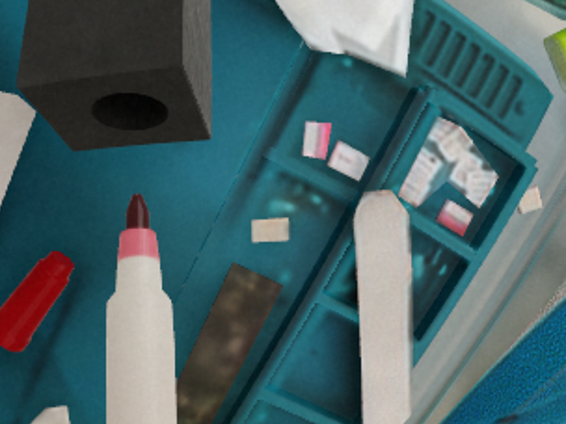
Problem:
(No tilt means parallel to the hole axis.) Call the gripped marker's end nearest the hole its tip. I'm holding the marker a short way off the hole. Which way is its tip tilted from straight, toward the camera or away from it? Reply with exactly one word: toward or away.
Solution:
away
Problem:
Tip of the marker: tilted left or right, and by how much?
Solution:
Left by 4°
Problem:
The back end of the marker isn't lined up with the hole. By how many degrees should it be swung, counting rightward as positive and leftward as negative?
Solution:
-4°
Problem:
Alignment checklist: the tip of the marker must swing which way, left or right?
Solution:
right
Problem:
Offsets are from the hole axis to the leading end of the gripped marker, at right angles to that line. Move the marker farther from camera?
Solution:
Yes
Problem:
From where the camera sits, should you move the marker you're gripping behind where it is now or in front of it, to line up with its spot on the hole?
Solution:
Behind
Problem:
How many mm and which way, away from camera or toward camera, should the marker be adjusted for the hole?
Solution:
4.6 mm away from the camera.
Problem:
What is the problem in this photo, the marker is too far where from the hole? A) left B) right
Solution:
B
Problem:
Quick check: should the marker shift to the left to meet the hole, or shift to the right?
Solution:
It should shift to the left.
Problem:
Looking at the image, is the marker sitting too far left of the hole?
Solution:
No
